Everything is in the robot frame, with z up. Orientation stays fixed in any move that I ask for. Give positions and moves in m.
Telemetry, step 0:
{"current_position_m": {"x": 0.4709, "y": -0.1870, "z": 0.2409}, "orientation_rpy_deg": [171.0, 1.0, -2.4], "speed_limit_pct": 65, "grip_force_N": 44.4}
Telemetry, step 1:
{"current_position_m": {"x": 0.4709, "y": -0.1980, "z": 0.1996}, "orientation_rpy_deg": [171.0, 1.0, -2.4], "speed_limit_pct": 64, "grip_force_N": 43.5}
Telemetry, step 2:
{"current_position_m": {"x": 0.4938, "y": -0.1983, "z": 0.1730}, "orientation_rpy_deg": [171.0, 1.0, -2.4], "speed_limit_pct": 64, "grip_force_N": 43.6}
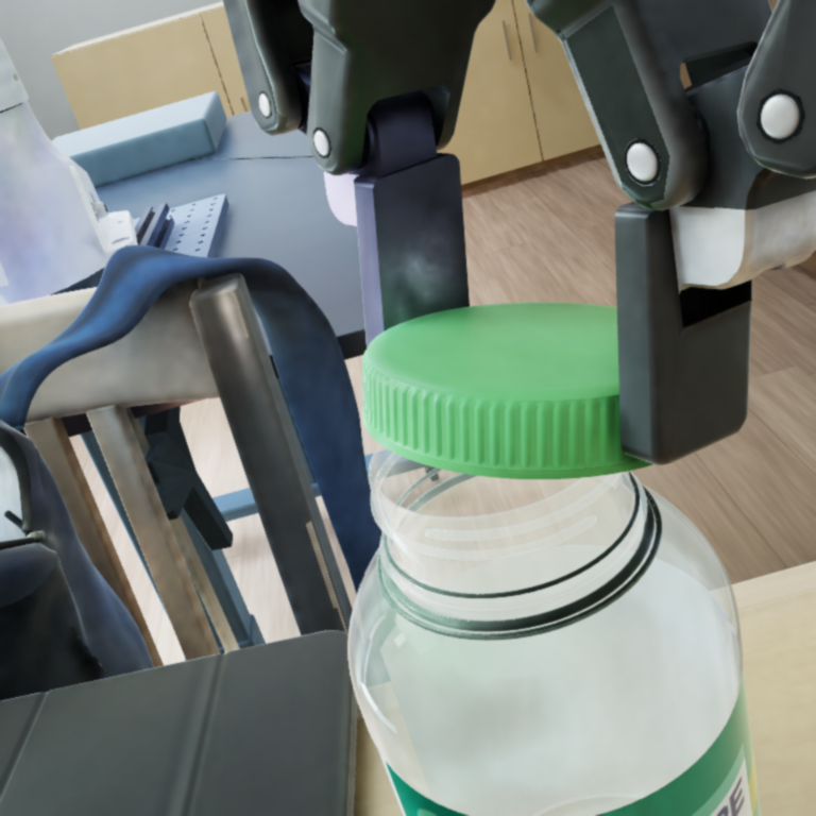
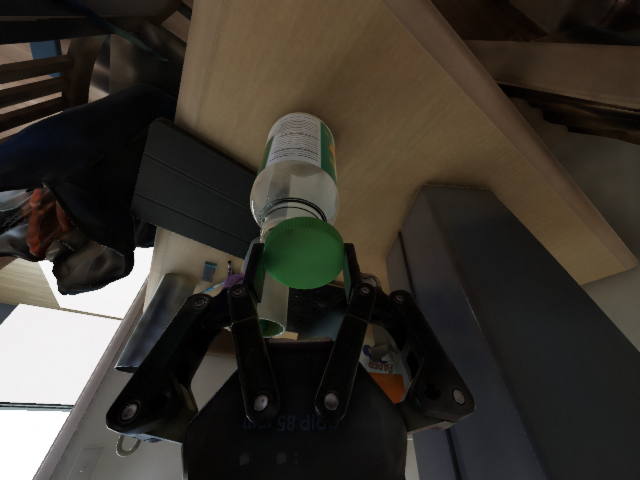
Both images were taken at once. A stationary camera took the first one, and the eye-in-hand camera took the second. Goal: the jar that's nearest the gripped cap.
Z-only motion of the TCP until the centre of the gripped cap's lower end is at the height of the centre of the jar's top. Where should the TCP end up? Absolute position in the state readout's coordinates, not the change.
{"x": 0.4938, "y": -0.1983, "z": 0.1643}

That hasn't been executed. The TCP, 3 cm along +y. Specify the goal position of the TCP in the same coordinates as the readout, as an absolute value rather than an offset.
{"x": 0.4938, "y": -0.1683, "z": 0.1730}

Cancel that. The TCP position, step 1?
{"x": 0.4709, "y": -0.1980, "z": 0.1996}
